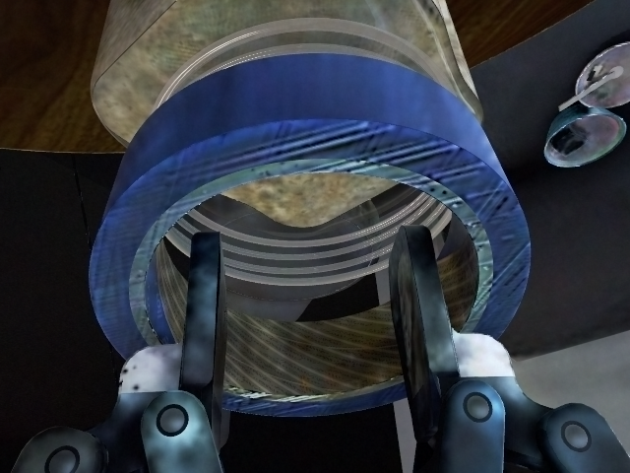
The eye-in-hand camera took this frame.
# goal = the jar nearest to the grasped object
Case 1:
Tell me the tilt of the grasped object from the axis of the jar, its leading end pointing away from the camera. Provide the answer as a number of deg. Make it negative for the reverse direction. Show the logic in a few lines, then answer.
If it were straight, the grasped object would be seen about 54° from end-on
It's seen about 43° from end-on
Its tail end leans 54 - 43 = 11° toward the camera, so its leading end points away from the camera
Answer: 11
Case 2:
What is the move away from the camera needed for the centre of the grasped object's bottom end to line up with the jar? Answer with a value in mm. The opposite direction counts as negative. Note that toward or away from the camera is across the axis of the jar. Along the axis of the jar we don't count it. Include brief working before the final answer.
Leading end at (308, 230), jar at (308, 204)
Gap along the axis ≈ 11.6 mm
Pushed straight on, it lands at (306, 195)
Its miss has a component of 9.0 px toward the camera
Scale that way ≈ 2.33 px/mm
Offset = 9.0 / 2.33 = 3.9 mm
Answer: 3.9
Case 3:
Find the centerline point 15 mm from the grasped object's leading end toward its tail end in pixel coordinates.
(312, 272)
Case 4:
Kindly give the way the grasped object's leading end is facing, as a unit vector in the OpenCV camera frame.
[-0.06, -0.68, 0.73]
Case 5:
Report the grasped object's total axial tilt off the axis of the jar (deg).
11°
